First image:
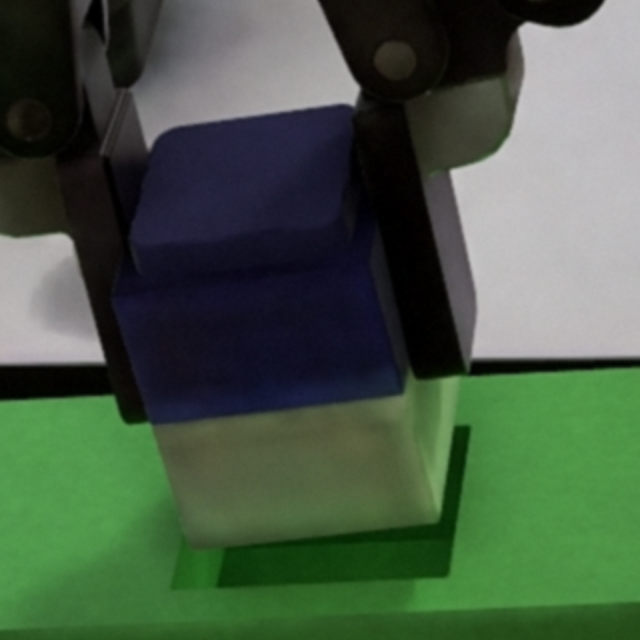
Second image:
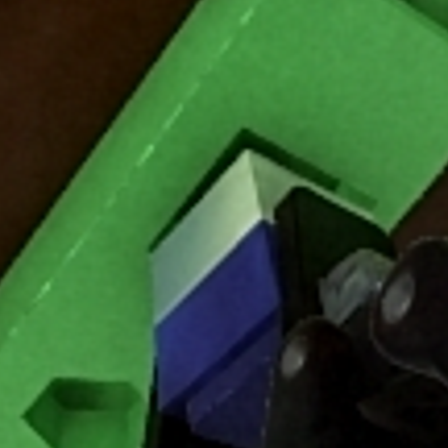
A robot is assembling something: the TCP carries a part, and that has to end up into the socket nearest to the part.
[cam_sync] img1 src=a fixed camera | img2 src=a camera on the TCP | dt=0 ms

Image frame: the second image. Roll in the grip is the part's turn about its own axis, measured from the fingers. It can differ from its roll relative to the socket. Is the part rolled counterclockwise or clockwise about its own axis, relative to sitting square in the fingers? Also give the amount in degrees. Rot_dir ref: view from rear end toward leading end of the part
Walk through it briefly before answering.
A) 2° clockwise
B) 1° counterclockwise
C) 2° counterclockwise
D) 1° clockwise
Across its leading end, its midline runs from (214, 282) to (312, 181)
Square in the fingers, that would run from (217, 283) to (310, 180)
So it's rolled about 2° clockwise
Final answer: A
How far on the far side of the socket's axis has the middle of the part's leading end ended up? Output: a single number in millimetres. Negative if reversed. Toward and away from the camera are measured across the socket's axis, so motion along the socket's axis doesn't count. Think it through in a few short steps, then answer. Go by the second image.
The second image: leading end at (261, 235), socket at (263, 227)
The first image: leading end at (328, 460), socket at (323, 505)
Let g be the gap along the axis, d the offset away from the second image's camera, and s the offset to the right in the second image
s ≈ -0.6 mm
In the second image it looks 1.3 mm out along the axis: 0.58 g + 0.81 d = 1.3
In the first image it looks 5.5 mm out along the axis: 0.84 g - 0.31 d - 0.44 s = 5.5
Solving: g = 5.4 mm, d = -2.3 mm
Final answer: -2.3
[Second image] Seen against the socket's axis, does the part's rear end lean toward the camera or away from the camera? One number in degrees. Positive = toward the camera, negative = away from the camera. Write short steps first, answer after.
If it were straight, the part would be seen about 36° from end-on
It's seen about 43° from end-on
Its rear end leans 43 - 36 = 7° away from the camera, so its leading end points toward the camera
Final answer: -7
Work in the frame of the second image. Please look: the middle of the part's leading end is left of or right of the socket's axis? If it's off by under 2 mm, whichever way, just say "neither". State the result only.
neither
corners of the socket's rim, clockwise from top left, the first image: (205, 438), (471, 424), (448, 577), (169, 590)
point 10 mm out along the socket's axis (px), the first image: (313, 438)
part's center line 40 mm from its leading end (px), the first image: (252, 199)
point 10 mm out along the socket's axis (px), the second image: (269, 256)
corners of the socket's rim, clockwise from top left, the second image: (242, 126), (379, 201), (280, 313), (145, 250)
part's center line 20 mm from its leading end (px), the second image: (276, 307)
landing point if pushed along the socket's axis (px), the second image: (258, 219)
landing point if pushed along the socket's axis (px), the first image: (334, 496)
